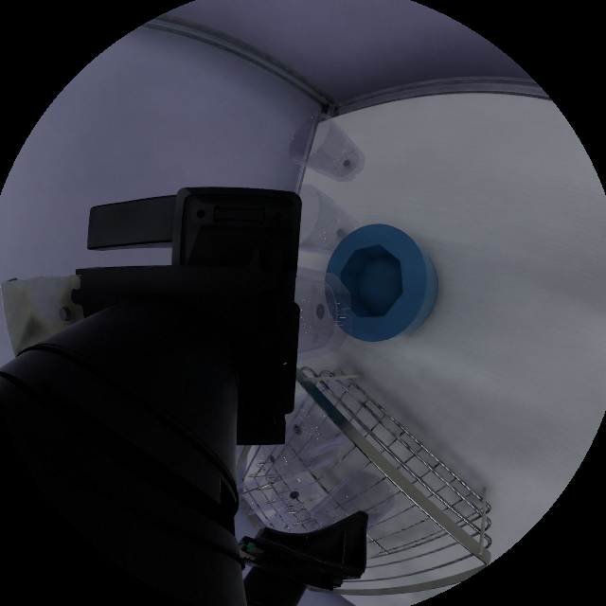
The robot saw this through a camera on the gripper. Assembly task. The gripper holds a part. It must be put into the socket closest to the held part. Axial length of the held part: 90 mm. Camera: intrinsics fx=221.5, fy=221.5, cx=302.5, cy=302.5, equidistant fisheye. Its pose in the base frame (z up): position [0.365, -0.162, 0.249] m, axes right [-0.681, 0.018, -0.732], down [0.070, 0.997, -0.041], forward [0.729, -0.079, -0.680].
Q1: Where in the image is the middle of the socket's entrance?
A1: (369,281)
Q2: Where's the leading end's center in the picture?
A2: (327,313)
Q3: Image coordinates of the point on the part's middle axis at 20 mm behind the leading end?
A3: (306,313)
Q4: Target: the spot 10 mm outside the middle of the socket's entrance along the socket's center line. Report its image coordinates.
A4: (363,280)
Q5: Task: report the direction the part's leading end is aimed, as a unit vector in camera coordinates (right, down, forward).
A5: [0.89, 0.00, 0.46]
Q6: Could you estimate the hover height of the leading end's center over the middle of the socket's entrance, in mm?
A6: 58.7 mm
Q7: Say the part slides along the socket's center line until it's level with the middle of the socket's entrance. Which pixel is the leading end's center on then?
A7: (364,313)
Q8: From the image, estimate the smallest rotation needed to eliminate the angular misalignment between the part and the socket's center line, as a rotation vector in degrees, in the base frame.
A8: [1, -15, 0]
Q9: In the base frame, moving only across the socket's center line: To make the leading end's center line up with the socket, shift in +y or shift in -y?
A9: -y
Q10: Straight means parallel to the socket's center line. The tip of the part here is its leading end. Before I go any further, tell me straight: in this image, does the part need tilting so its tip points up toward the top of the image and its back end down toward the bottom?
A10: No
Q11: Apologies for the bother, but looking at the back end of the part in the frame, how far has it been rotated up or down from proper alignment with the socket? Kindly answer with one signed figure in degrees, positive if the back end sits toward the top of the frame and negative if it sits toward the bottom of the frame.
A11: -4°
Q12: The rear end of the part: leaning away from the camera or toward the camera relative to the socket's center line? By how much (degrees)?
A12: away, 15°
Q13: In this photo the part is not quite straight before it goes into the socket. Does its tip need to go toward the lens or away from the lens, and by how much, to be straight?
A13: Away from the lens, 15°
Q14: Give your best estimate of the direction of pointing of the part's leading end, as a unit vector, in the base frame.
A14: [-0.27, -0.02, -0.96]
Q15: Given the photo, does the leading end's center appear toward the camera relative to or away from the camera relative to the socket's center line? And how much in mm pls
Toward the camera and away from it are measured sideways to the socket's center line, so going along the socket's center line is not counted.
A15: away, 0.8 mm
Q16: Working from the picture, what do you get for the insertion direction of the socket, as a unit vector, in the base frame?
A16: [0.00, 0.00, -1.00]
